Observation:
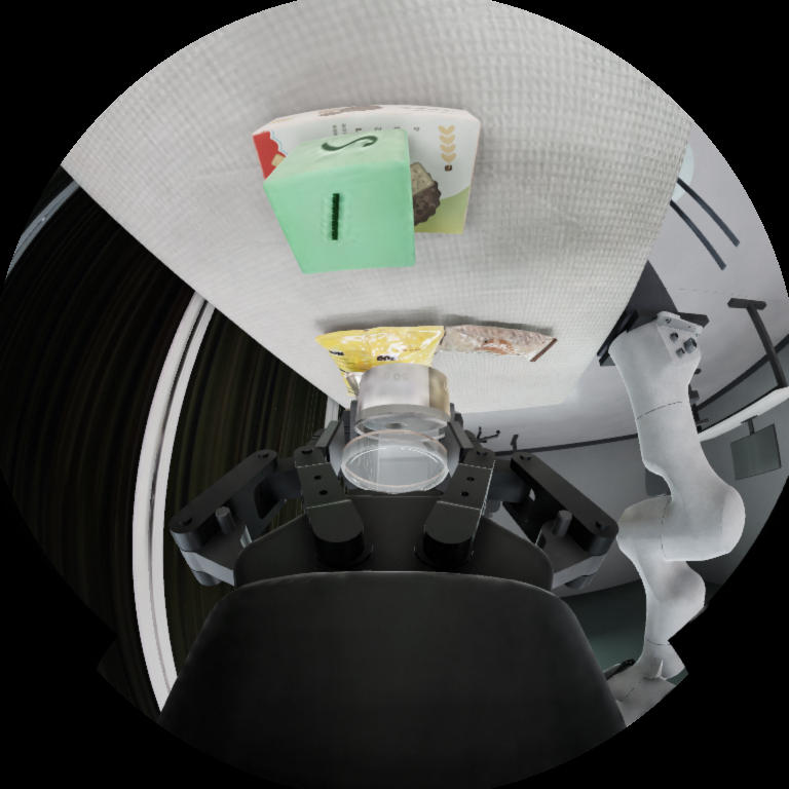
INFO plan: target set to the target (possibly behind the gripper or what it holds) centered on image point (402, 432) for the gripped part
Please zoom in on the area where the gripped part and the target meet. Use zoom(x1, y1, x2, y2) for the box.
zoom(250, 350, 470, 570)
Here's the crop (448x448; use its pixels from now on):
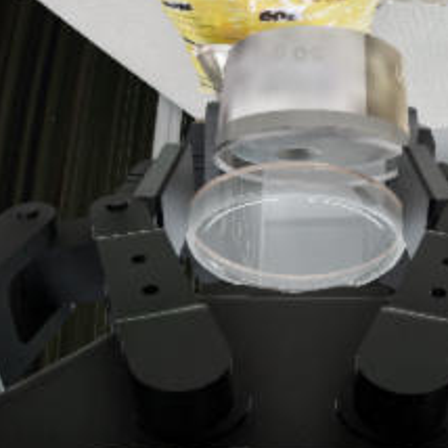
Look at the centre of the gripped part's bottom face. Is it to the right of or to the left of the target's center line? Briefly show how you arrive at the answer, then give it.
Leading end at (296, 227), target at (312, 167)
Gap along the axis ≈ 18.3 mm
Pushed straight on, it lands at (297, 166)
Its miss has a component of 14.6 px to the left
Scale that way ≈ 3.38 px/mm
Offset = 14.6 / 3.38 = 4.3 mm
Answer: Left
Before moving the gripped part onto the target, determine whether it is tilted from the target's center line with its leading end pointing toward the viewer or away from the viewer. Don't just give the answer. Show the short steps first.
If it were straight, the gripped part would be seen about 81° from end-on
It's seen about 59° from end-on
Its rear end leans 81 - 59 = 22° toward the viewer, so its leading end points away from the viewer
Answer: Away
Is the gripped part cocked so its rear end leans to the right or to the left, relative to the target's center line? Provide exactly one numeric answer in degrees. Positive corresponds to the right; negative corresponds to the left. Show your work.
Leading end at (296, 227)
10 mm back along its center line: (295, 258)
If it were straight, that would be at (295, 262)
The difference has a component of 0.1 px to the right
At about 3.56 px/mm, that's 0.1 / 3.56 = 0.0 mm
Its rear end leans asin(0.0 / 10) = 0° that way
Answer: 0
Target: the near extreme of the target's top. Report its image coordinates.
(314, 136)
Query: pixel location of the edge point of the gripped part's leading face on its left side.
(188, 224)
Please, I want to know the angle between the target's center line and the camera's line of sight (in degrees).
75°
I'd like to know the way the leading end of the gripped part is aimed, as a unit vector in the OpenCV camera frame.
[0.02, -0.70, 0.71]
